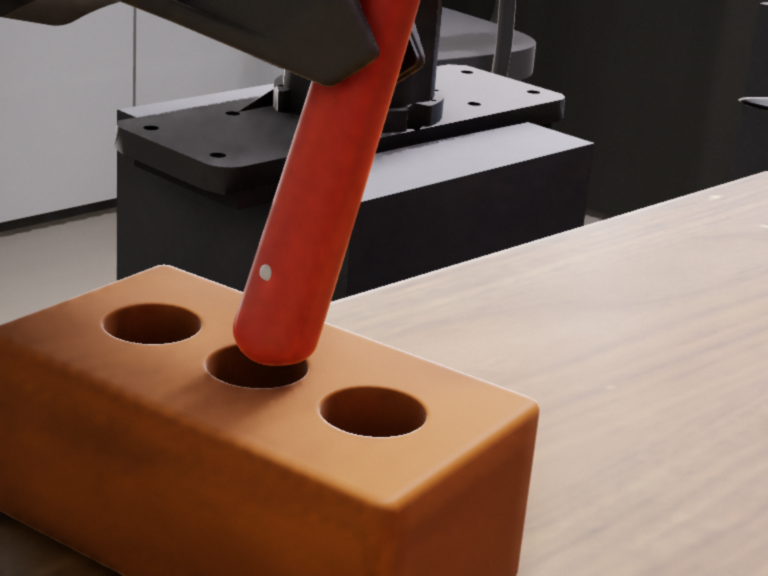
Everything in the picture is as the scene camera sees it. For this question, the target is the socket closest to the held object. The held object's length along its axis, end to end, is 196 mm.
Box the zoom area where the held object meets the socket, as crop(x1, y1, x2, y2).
crop(110, 0, 530, 420)
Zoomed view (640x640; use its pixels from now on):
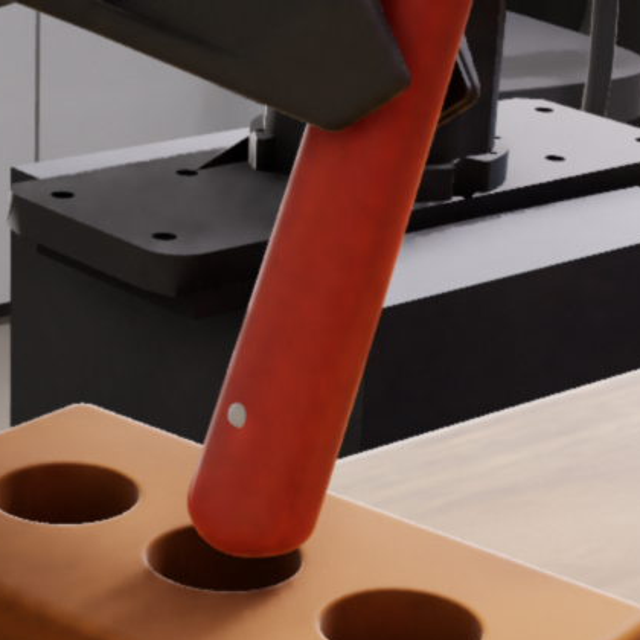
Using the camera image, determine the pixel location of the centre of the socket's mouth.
(224, 556)
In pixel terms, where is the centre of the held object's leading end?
(239, 548)
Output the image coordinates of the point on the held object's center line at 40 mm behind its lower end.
(313, 251)
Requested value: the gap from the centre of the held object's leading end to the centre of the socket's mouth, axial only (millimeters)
2 mm
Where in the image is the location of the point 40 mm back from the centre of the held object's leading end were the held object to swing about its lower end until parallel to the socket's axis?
(253, 248)
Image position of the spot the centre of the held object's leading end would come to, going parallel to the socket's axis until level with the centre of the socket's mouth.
(238, 561)
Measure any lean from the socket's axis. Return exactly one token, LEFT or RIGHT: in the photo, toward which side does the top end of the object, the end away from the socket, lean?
RIGHT
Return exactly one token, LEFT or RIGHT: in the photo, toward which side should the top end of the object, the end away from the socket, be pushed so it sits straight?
LEFT
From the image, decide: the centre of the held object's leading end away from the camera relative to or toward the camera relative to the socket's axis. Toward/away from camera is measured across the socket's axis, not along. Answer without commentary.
Toward
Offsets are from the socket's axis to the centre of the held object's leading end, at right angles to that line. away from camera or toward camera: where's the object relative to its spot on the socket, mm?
toward camera, 1 mm
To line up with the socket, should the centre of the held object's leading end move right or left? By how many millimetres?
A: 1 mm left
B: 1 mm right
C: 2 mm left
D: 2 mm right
C
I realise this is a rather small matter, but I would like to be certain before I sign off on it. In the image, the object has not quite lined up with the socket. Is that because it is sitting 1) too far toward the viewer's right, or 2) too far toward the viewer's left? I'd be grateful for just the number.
1
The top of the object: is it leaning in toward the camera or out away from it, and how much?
Out away from the camera, 4 degrees
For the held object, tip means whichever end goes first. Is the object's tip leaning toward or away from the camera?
It's leaning toward the camera.
